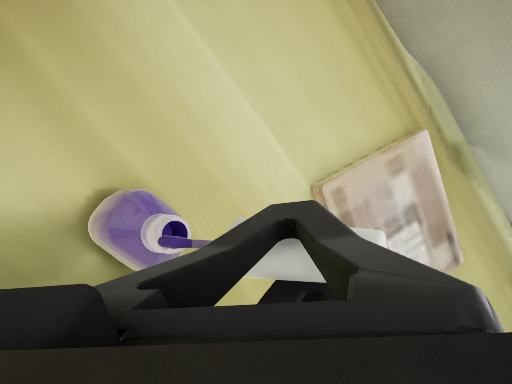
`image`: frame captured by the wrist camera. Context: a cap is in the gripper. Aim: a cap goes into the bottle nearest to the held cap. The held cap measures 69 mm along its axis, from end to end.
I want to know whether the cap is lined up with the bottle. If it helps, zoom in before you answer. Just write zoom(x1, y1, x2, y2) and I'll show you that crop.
zoom(100, 180, 210, 290)
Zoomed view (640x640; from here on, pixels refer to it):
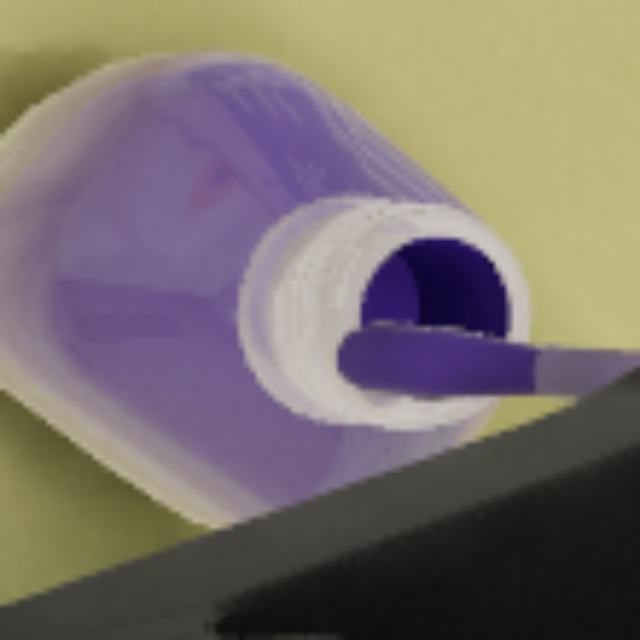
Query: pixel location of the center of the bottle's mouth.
(437, 318)
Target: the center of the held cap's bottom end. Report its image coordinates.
(351, 356)
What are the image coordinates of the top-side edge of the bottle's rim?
(449, 238)
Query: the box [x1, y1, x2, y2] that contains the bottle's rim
[362, 238, 509, 398]
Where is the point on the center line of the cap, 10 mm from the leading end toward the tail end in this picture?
(507, 368)
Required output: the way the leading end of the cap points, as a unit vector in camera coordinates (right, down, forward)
[-0.91, -0.02, 0.41]
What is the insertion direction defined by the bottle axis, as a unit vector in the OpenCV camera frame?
[-0.57, 0.03, 0.82]
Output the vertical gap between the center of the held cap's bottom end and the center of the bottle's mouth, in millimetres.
2 mm
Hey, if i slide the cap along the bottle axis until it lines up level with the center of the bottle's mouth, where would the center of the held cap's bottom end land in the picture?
(336, 354)
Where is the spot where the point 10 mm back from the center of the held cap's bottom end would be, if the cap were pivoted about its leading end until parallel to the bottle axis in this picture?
(428, 368)
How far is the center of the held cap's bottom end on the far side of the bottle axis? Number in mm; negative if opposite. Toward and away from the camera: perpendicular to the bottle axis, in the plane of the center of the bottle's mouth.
-6
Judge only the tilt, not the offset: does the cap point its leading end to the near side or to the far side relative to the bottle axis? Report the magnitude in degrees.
Near side, 31°
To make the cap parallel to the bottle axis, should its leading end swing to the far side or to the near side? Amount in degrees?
Far side, 31°
